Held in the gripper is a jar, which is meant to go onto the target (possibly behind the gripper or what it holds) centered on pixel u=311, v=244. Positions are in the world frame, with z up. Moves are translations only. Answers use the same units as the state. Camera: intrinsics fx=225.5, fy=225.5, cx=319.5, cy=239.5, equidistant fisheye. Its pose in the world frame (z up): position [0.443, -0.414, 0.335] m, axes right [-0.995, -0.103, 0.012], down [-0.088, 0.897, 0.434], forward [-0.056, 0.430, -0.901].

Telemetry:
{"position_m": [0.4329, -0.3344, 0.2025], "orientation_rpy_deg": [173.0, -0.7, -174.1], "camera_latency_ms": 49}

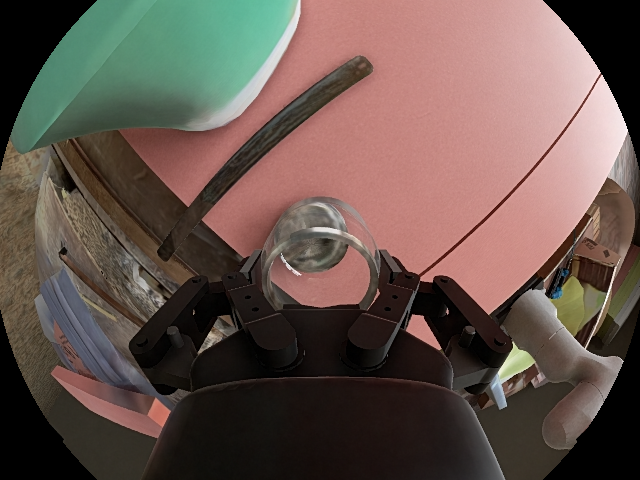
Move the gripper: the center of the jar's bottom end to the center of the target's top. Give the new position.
[0.4403, -0.3218, 0.1827]
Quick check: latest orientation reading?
[173.0, -0.7, -174.1]
